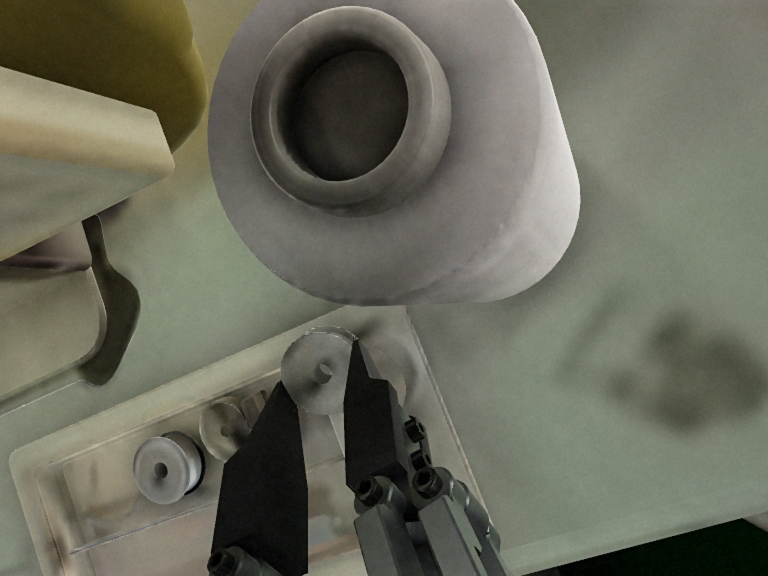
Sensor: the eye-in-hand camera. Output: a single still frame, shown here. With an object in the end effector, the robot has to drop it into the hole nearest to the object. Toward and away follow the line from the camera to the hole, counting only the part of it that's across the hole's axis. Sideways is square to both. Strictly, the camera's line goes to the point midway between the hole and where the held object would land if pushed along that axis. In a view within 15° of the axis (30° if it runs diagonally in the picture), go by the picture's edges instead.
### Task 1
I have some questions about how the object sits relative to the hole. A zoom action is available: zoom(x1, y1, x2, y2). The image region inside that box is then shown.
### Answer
zoom(270, 230, 510, 470)
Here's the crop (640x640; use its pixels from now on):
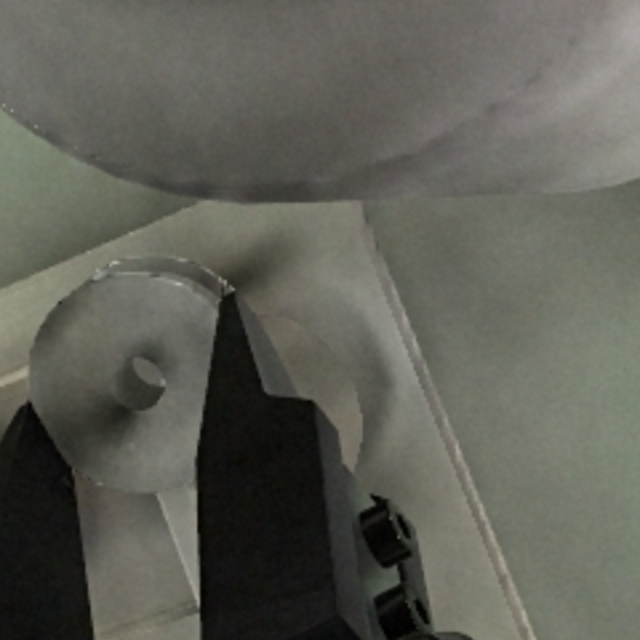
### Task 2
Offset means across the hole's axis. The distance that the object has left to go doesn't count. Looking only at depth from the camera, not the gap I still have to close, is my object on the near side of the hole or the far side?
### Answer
It's on the far side.
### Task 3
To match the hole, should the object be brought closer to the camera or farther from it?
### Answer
Closer
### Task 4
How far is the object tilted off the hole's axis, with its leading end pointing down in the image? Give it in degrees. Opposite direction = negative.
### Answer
-10.8
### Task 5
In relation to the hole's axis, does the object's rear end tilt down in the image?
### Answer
Yes
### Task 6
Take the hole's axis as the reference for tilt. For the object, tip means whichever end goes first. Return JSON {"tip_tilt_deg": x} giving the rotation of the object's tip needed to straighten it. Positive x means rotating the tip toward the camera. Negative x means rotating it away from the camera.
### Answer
{"tip_tilt_deg": 6.2}
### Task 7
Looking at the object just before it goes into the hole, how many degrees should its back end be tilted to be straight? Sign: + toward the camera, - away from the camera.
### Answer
-6.2°
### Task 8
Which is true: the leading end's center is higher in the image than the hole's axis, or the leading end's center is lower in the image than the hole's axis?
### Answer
Higher
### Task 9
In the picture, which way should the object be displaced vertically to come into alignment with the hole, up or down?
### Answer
Down
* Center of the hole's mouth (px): (256, 422)
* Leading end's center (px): (158, 359)
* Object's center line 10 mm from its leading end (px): (138, 383)
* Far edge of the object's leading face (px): (65, 400)
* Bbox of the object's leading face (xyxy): [54, 254, 264, 462]
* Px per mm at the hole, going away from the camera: 7.4
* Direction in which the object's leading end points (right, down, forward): [0.14, -0.14, 0.98]
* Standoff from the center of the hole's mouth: 14.4 mm
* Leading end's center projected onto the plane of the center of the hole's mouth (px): (203, 344)
